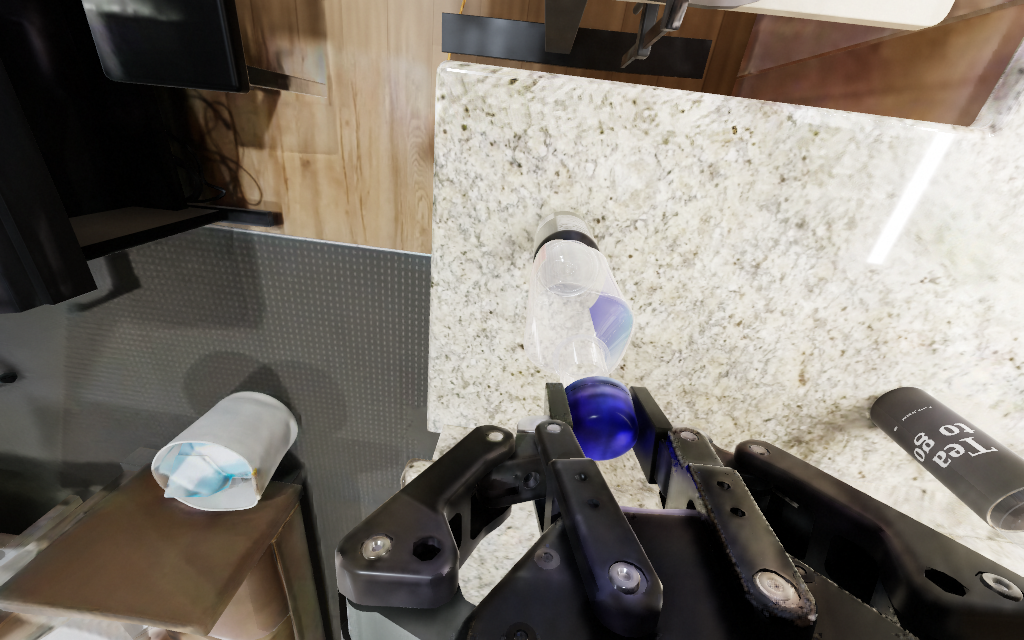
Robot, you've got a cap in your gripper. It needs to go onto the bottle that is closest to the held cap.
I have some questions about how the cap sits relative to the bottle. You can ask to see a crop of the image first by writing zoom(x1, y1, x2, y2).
zoom(510, 290, 690, 470)
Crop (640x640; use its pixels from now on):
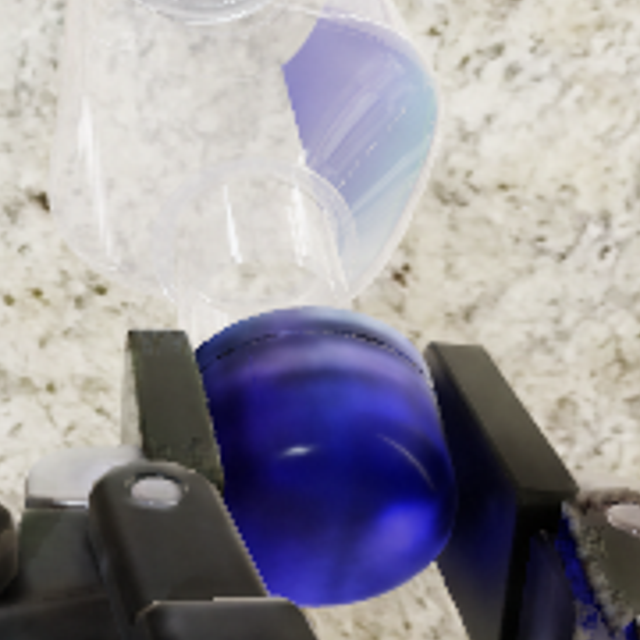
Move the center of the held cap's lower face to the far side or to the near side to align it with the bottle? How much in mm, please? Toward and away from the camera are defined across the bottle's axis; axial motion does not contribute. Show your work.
Leading end at (299, 399), bottle at (265, 322)
Gap along the axis ≈ 34.1 mm
Pushed straight on, it lands at (271, 248)
Its miss has a component of 72.8 px to the near side
Scale that way ≈ 5.88 px/mm
Offset = 72.8 / 5.88 = 12.4 mm
Answer: 12.4 mm to the far side
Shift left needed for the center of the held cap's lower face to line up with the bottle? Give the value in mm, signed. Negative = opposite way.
2.7
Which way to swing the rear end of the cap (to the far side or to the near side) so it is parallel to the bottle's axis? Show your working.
If it were straight, the cap would be seen about 38° from end-on
It's seen about 47° from end-on
Its rear end leans 47 - 38 = 9° to the far side, so its leading end points to the near side
Answer: Near side
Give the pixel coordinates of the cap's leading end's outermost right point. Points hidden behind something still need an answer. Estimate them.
(430, 381)
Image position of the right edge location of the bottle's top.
(354, 310)
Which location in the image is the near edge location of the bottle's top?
(252, 249)
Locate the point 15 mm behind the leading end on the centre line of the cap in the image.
(317, 500)
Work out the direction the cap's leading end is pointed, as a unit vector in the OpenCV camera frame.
[0.04, -0.57, 0.82]
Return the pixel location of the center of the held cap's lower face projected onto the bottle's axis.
(291, 481)
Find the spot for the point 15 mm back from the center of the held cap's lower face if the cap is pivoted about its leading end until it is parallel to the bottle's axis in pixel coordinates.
(315, 484)
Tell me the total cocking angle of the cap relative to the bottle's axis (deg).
9
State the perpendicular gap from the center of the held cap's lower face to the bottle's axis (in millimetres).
12.7
